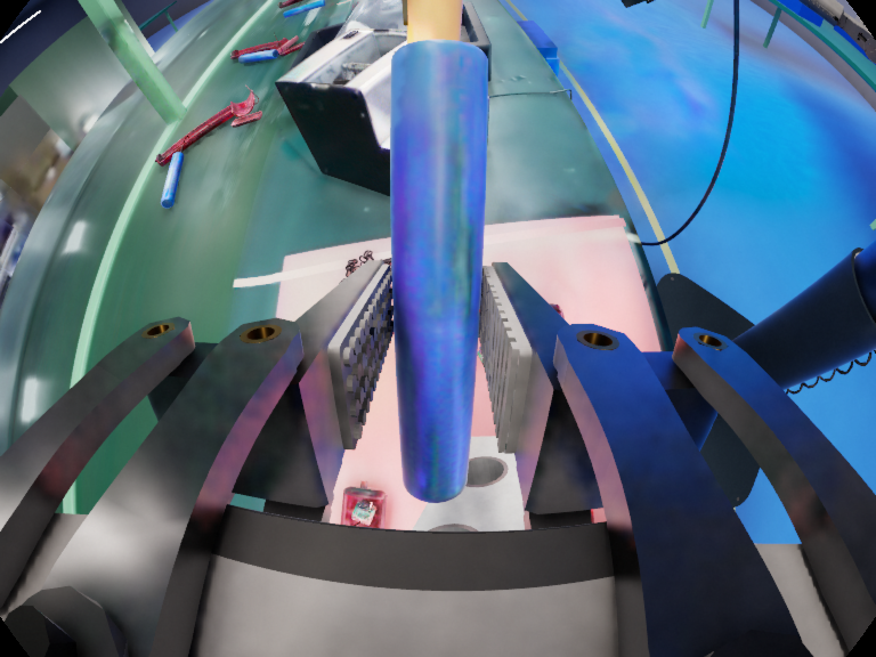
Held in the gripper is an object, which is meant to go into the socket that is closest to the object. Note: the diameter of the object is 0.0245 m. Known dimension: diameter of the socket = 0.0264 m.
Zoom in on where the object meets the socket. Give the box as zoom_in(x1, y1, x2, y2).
zoom_in(180, 207, 630, 657)
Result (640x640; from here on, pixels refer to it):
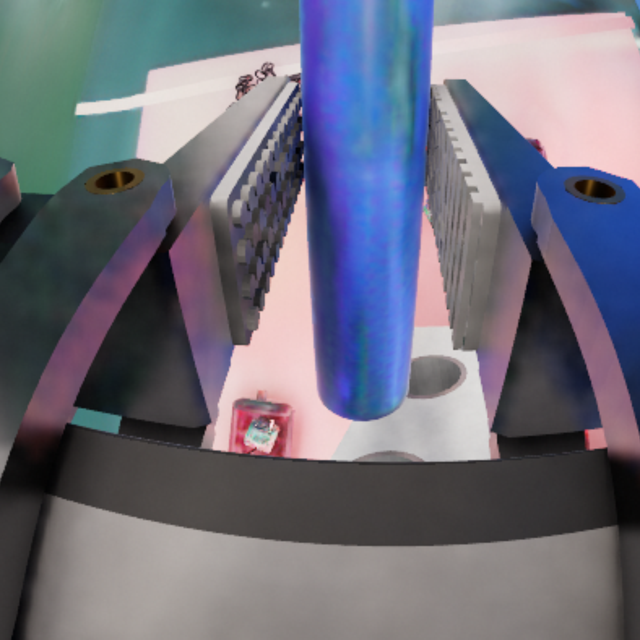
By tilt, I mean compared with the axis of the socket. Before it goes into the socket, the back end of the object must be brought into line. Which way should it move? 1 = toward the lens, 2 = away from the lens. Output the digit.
2
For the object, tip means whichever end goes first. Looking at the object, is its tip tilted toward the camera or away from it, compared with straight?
away
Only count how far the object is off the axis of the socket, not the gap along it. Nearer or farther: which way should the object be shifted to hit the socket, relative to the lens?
Nearer
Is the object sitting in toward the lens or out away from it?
out
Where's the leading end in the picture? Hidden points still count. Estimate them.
[362, 391]
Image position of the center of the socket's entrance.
[382, 483]
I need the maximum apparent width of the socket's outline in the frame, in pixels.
89
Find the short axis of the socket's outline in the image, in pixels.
59
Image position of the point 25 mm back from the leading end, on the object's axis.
[363, 323]
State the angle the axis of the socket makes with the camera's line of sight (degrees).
45
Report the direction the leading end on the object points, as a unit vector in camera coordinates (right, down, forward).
[-0.01, 0.92, 0.40]
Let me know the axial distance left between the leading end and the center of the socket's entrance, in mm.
33.7
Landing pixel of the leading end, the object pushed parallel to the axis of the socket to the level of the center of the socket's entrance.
[380, 476]
